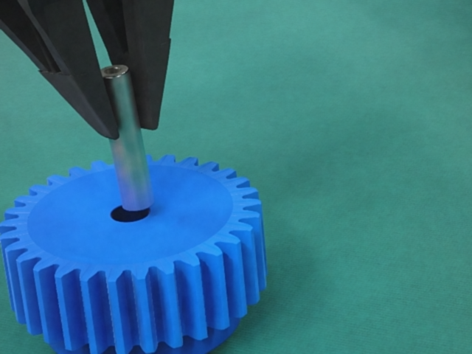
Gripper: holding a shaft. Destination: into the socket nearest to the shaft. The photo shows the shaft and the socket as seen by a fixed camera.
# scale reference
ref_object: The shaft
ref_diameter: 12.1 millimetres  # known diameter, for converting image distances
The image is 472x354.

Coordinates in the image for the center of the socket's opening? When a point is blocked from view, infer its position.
[130, 212]
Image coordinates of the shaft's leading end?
[138, 204]
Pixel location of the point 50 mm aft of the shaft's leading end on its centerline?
[114, 79]
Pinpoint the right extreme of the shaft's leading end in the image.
[154, 201]
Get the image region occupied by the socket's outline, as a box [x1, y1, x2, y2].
[111, 203, 148, 221]
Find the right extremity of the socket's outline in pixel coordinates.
[148, 210]
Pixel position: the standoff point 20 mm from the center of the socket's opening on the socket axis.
[124, 164]
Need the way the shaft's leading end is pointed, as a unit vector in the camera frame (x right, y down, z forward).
[0.15, 0.90, 0.41]
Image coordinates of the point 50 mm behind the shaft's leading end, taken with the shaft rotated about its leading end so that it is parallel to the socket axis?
[123, 80]
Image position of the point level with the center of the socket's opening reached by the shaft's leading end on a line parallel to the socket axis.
[139, 214]
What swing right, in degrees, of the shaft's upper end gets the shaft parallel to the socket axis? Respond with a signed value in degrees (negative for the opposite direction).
3.8
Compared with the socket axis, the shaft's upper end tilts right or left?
Left
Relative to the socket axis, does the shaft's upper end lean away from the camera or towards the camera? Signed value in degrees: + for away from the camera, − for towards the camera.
3.1
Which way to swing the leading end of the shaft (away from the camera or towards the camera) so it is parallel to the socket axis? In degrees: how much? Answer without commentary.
Away, 3.1°
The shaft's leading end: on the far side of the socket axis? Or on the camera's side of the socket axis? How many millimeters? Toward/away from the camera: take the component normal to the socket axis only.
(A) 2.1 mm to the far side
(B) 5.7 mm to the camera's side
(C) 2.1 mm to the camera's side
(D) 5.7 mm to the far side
C
